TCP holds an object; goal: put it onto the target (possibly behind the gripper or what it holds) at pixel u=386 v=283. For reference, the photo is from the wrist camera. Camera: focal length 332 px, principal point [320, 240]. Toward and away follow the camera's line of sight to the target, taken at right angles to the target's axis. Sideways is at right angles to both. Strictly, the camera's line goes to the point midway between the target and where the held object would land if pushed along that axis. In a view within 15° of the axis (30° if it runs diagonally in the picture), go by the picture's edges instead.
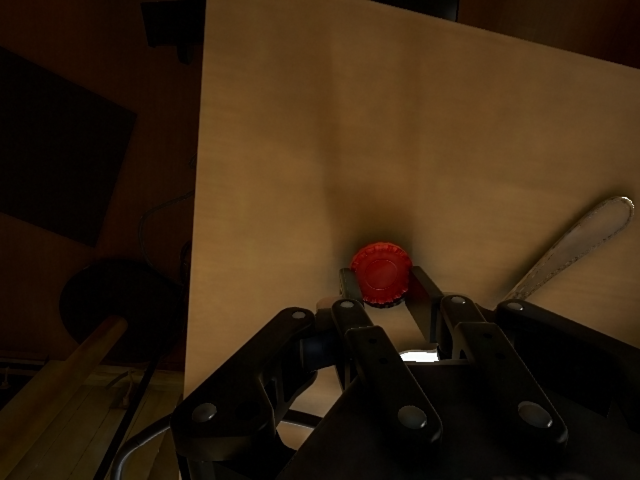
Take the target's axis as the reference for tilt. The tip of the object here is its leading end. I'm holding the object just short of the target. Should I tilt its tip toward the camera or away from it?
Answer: Toward the camera.
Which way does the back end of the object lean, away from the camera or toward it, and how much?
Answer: Toward the camera, 3.5 degrees.
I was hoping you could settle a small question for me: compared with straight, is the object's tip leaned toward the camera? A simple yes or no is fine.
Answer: No
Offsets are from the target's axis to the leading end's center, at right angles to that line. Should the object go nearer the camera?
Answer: No
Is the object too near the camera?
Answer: Yes
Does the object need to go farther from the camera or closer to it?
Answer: Farther from the camera, by 10.2 mm.
